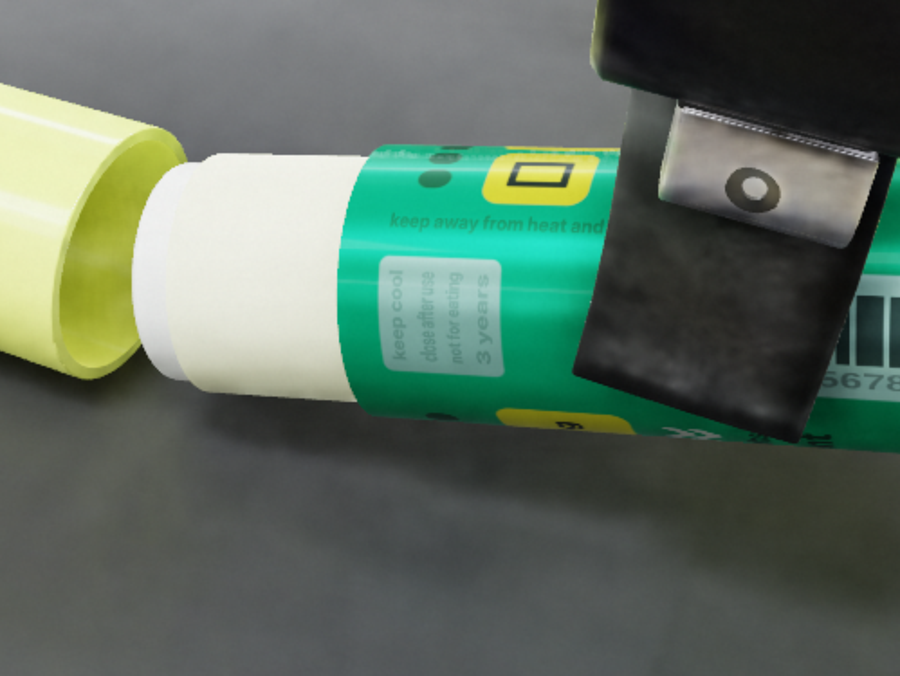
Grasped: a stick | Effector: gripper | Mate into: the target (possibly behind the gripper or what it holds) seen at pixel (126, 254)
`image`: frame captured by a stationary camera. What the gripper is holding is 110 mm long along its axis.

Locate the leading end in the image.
[180, 270]
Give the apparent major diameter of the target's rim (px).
235
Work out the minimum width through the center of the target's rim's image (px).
107
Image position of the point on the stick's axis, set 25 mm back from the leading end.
[385, 280]
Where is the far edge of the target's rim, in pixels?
[174, 269]
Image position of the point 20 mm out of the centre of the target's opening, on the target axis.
[277, 301]
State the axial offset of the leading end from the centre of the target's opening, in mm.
8.5
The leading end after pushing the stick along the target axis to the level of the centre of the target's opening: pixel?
[116, 250]
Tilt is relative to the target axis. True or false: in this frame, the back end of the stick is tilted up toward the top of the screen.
True
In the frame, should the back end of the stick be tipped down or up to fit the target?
down
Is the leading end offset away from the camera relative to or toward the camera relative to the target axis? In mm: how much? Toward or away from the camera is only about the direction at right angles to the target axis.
2.5 mm toward
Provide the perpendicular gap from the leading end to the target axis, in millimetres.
2.5
